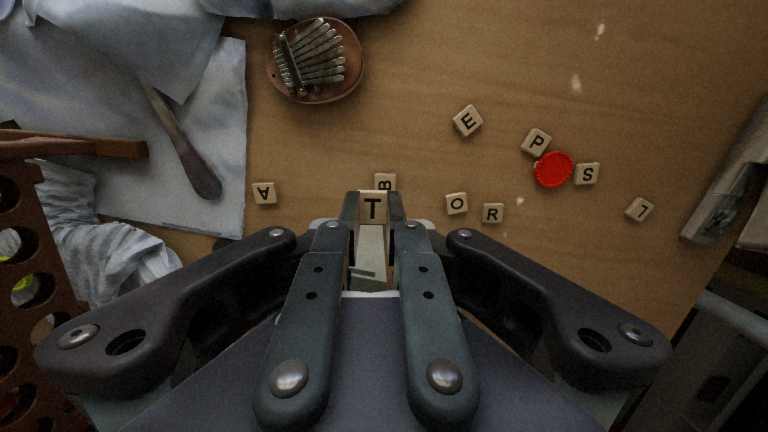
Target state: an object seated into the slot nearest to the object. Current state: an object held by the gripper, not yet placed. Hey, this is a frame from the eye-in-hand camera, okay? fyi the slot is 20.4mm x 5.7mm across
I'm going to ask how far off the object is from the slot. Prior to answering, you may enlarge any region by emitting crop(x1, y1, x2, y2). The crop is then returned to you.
crop(290, 170, 460, 340)
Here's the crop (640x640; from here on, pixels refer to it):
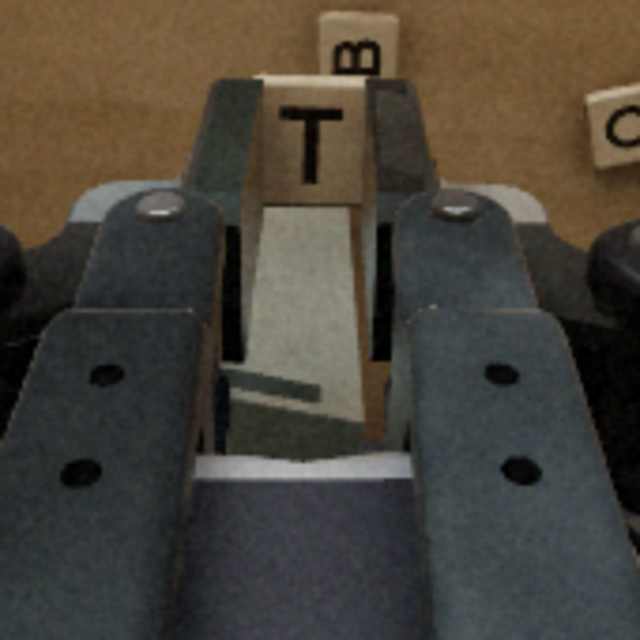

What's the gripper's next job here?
Tilt the object's tail end 12° right and 3° toward the camera, pivoting on its leading end. Shift the object 1.0 mm left and 6.2 mm away from the camera. Then push it straight in.

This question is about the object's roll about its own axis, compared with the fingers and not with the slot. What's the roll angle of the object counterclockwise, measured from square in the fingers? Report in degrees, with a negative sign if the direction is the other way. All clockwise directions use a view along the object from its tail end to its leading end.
0
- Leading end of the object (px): [311, 205]
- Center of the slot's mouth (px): [261, 383]
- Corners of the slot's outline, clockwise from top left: [202, 363], [322, 385], [322, 405], [198, 381]
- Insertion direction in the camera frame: [-0.24, 0.92, 0.32]
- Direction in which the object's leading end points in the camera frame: [-0.03, 0.96, 0.27]
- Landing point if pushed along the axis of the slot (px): [262, 405]
